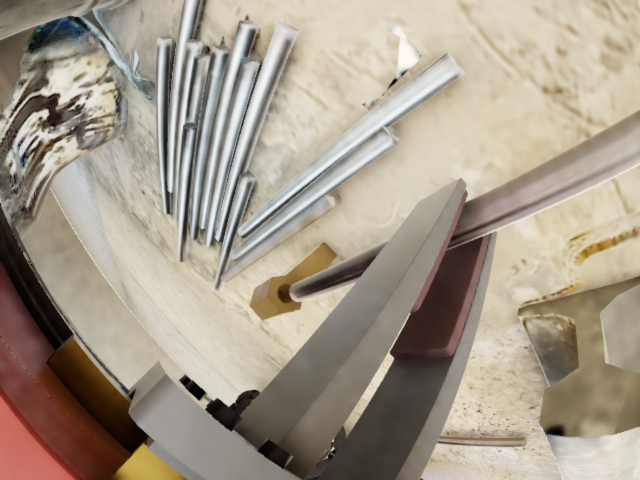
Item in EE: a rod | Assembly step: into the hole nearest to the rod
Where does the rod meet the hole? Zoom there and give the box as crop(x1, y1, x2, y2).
crop(240, 240, 340, 340)
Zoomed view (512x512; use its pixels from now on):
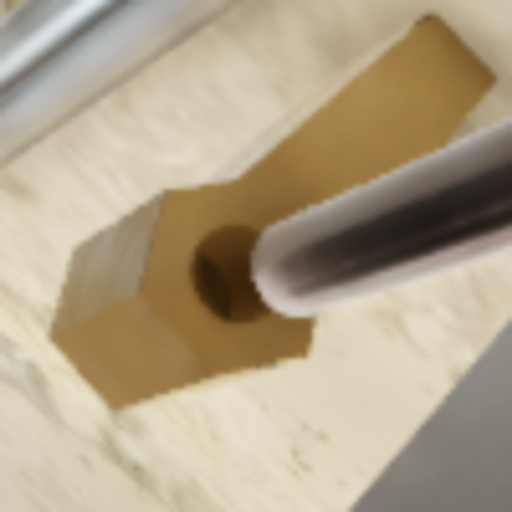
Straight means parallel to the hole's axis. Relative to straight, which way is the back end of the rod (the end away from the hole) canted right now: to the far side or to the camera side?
Camera side
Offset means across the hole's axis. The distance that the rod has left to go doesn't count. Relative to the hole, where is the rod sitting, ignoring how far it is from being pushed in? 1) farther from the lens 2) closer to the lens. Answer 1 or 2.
1
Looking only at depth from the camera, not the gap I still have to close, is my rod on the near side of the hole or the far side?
It's on the far side.
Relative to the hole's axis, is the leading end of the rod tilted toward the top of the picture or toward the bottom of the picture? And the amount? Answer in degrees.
up, 2 deg
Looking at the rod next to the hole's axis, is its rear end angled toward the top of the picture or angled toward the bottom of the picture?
down
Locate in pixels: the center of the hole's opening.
[238, 273]
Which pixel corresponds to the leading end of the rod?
[292, 269]
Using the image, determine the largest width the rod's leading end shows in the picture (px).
97 px
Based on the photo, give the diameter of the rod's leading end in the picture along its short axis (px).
85 px
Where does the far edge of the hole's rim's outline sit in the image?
[279, 255]
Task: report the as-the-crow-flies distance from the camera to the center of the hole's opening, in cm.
19.9 cm
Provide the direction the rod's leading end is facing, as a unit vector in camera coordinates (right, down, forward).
[-0.51, 0.32, 0.80]
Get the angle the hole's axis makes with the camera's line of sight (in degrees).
29 deg
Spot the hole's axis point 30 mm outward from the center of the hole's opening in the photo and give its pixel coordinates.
[353, 219]
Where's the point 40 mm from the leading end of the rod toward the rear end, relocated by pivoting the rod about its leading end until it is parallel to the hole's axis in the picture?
[469, 189]
